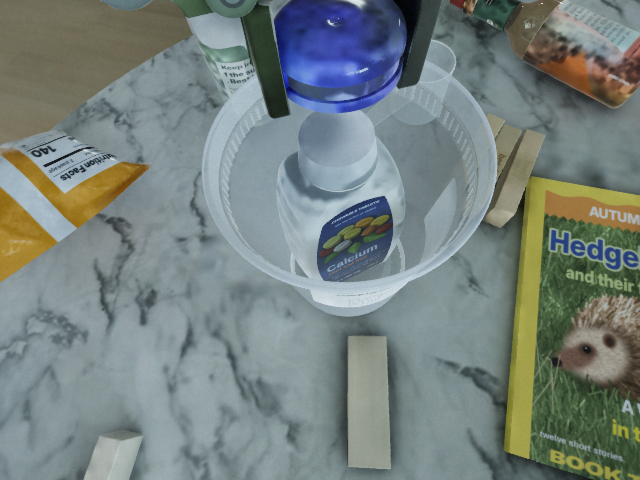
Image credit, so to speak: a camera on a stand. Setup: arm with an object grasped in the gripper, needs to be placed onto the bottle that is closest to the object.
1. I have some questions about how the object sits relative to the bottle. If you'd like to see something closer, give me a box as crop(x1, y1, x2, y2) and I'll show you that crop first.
crop(210, 0, 450, 240)
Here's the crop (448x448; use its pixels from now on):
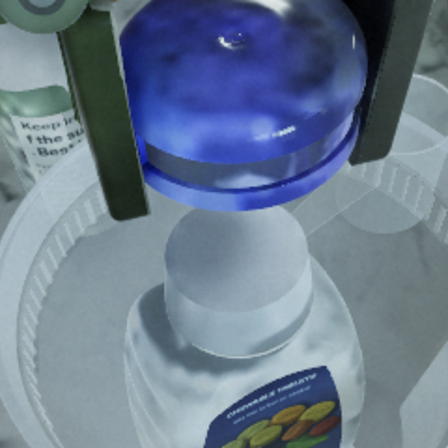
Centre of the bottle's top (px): (235, 251)
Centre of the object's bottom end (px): (239, 126)
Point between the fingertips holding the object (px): (235, 156)
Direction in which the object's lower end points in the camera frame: [0.08, 0.44, 0.89]
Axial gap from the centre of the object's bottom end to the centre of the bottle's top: 3.00 cm
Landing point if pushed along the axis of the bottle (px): (243, 242)

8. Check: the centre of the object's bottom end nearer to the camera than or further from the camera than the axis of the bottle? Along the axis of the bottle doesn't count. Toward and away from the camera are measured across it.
Further

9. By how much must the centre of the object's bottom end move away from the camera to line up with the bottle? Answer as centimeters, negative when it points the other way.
-0.21

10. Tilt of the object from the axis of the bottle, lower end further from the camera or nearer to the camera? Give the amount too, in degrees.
Nearer, 4 degrees

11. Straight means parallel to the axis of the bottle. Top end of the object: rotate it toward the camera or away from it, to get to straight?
Toward
